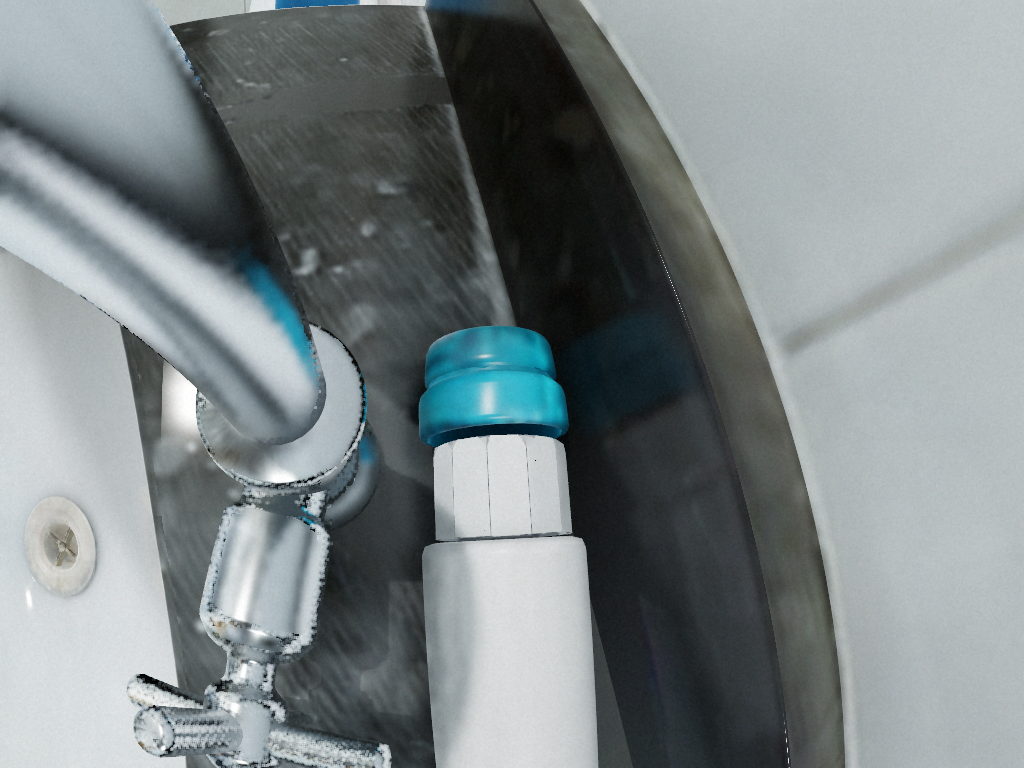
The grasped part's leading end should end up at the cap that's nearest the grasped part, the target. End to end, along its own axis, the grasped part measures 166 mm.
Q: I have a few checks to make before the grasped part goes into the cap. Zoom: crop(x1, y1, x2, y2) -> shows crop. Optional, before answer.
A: crop(250, 298, 720, 768)
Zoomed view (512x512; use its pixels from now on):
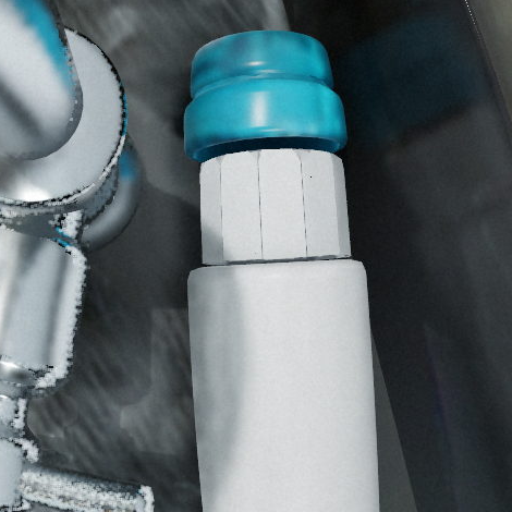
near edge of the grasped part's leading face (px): x=269, y=148
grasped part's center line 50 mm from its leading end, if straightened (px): x=287, y=378
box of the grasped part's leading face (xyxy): [200, 148, 342, 179]
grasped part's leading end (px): x=270, y=166

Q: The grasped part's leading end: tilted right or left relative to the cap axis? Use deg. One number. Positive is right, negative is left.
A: +1

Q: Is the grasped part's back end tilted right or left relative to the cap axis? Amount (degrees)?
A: left, 1°
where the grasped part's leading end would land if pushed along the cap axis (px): x=269, y=150
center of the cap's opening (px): x=266, y=152

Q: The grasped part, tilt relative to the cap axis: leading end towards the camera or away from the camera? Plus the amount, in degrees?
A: away, 3°

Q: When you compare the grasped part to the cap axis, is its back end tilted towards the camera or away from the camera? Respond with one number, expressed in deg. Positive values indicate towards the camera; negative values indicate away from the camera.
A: +3
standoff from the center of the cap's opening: 4 mm
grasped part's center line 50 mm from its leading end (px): x=282, y=380
